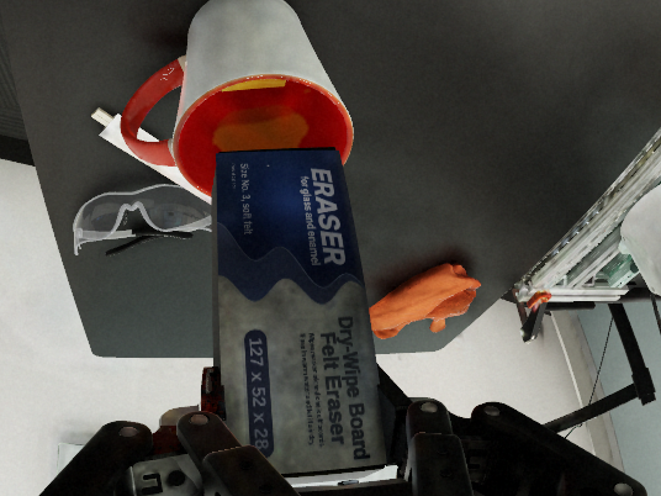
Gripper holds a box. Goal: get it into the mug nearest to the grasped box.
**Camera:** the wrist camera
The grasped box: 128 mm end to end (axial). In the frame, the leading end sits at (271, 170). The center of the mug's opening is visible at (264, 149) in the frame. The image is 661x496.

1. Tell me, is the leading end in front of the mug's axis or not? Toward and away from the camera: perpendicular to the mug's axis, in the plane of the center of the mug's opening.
Yes
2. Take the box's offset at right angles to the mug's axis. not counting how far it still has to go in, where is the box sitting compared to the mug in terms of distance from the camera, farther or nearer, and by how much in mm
nearer, 12 mm
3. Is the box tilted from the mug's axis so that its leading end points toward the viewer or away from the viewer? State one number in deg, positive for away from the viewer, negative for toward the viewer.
-2
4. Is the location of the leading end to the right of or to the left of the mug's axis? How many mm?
2 mm right
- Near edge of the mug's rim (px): (252, 80)
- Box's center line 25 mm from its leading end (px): (278, 216)
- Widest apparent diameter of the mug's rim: 171 px
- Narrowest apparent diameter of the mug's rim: 123 px
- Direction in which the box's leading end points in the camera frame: [-0.05, -0.88, 0.48]
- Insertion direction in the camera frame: [-0.05, -0.86, 0.51]
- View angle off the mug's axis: 44°
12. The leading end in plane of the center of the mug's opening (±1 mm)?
No
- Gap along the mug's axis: 26 mm
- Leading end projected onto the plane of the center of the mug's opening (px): (264, 131)
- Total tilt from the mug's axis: 2°
